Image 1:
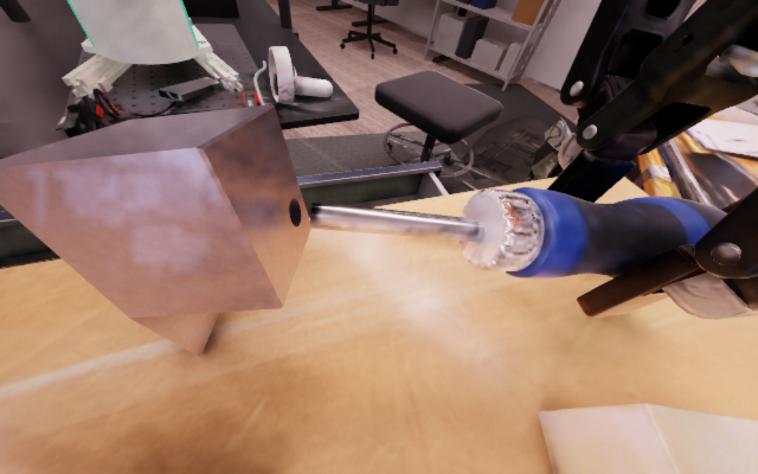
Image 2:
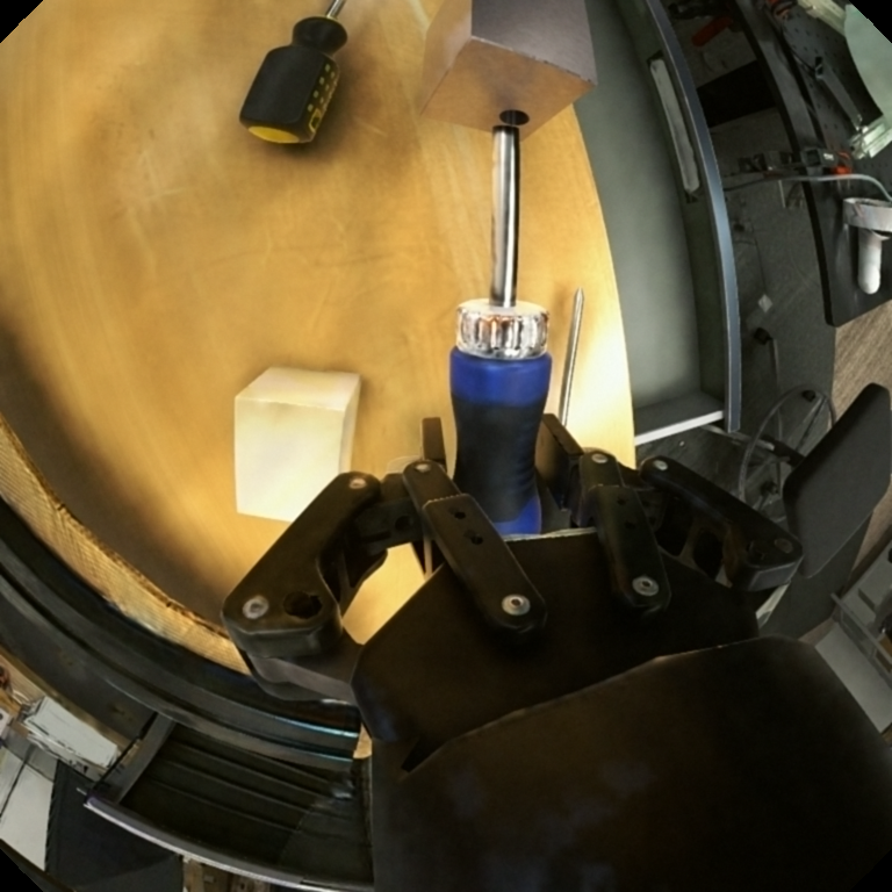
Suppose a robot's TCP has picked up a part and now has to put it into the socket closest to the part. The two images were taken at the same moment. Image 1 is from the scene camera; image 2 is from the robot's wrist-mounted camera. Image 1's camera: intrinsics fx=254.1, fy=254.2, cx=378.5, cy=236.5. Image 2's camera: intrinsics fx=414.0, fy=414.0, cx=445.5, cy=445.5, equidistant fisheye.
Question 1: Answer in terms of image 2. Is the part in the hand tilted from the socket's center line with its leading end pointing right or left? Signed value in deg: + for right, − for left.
+0.4
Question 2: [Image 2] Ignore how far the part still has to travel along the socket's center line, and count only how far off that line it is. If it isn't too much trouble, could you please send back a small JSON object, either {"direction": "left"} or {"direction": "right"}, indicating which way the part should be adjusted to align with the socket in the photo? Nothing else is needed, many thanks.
{"direction": "right"}
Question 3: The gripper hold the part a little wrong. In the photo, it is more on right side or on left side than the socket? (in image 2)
Left side
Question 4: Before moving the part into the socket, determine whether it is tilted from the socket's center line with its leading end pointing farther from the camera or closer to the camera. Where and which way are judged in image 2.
closer
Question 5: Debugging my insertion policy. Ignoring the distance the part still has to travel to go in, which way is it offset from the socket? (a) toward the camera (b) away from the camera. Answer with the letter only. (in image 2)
a
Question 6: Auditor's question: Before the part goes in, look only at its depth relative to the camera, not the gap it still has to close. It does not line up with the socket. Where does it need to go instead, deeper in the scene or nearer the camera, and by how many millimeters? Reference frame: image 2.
Deeper in the scene, 2.0 mm
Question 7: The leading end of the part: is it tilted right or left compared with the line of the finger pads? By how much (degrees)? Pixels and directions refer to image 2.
right, 0.2°
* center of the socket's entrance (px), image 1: (295, 212)
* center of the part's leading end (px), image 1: (310, 215)
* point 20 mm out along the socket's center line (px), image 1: (360, 207)
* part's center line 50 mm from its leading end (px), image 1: (461, 228)
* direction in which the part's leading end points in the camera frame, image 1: [-0.97, -0.07, -0.24]
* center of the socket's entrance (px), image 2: (514, 117)
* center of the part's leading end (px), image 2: (505, 128)
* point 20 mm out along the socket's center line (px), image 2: (514, 170)
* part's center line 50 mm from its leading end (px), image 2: (503, 285)
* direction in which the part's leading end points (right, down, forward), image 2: [0.00, -0.87, -0.49]
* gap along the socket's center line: 5.6 mm
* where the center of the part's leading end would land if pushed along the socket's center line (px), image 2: (505, 114)
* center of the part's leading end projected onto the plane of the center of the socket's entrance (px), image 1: (292, 216)
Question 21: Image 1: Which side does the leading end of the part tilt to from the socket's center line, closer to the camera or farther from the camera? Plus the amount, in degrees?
closer, 16.1°
